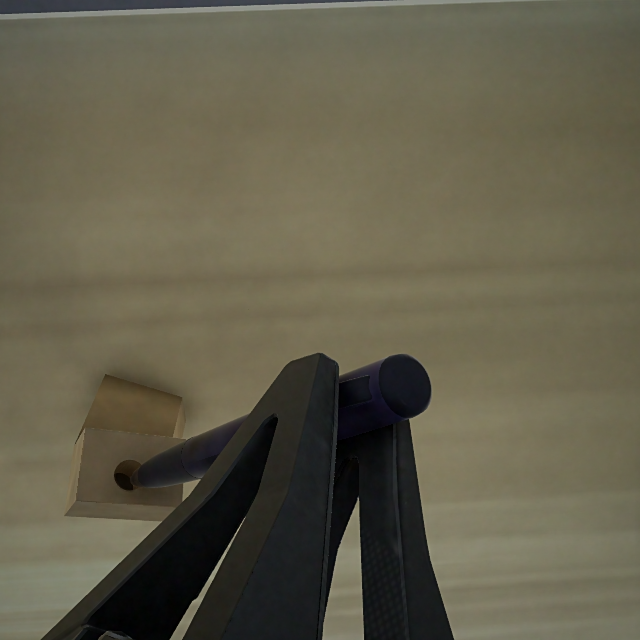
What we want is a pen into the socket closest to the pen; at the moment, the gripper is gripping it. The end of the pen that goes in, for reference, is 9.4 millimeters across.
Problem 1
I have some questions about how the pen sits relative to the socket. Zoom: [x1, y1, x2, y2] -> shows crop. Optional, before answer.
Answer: [80, 430, 180, 530]
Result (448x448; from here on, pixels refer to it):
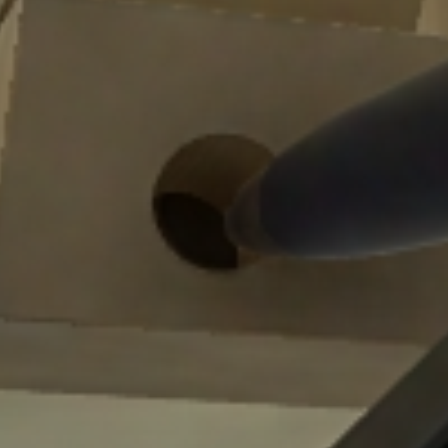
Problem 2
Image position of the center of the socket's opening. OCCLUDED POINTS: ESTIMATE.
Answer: (223, 201)
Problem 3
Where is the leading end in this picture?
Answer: (247, 222)
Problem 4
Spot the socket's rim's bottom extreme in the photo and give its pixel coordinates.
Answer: (213, 271)
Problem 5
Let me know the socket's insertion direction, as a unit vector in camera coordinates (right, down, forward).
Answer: [-0.47, 0.45, 0.76]
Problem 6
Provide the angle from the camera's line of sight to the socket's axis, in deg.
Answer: 20°
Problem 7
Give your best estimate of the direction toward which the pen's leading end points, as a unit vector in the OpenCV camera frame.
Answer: [-0.60, 0.32, 0.73]
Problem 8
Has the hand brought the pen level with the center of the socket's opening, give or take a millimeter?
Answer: Yes
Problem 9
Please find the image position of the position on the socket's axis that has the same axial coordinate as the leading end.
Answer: (225, 200)
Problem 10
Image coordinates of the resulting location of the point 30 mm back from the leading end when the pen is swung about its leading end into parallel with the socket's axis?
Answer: (358, 108)
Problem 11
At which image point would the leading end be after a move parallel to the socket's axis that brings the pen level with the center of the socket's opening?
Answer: (246, 224)
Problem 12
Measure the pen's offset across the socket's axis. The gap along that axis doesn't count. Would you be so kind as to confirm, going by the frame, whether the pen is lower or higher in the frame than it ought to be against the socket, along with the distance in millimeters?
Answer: Lower, 1.5 mm
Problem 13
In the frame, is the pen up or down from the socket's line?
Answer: It's down from the line in the frame.
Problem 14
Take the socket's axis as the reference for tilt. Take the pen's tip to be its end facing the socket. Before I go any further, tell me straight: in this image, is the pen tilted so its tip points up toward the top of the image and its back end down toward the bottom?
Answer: Yes
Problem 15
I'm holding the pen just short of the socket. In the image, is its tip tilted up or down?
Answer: Up
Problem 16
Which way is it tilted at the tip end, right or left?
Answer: left
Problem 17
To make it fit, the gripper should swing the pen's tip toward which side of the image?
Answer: Right
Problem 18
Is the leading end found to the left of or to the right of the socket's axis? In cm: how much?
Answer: Right, 0.19 cm
